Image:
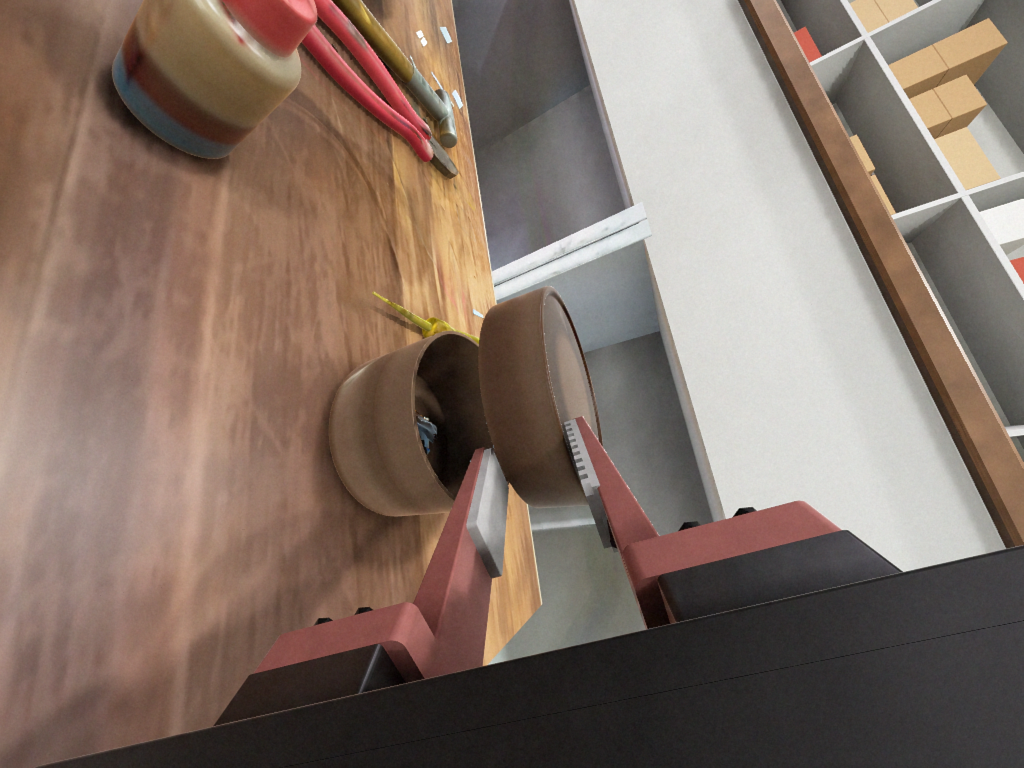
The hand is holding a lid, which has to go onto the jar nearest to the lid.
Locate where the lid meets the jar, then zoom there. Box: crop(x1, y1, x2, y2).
crop(370, 200, 780, 610)
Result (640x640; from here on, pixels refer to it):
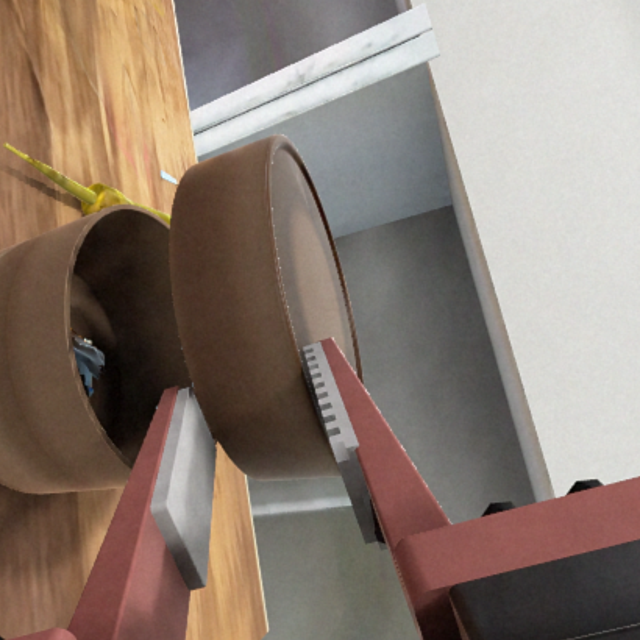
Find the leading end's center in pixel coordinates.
[245, 315]
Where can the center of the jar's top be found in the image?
[164, 337]
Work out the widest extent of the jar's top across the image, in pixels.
286 px
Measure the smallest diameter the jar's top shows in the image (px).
154 px
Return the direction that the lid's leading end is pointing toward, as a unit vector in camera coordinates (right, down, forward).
[-0.91, 0.22, 0.36]
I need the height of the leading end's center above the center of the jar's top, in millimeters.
34.3 mm
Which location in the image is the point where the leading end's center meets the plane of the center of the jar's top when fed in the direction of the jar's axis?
[154, 337]
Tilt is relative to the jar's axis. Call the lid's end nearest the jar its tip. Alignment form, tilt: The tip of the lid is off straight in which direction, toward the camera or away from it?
The tip is off straight by 3° toward the camera.
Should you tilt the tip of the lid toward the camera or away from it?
away
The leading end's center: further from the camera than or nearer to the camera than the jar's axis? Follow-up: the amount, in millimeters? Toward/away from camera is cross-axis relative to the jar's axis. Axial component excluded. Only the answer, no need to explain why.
Nearer, 6.1 mm
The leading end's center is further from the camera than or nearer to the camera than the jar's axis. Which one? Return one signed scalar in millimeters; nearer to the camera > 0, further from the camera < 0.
+6.1
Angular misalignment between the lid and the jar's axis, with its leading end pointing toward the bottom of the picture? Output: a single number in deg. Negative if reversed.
-1
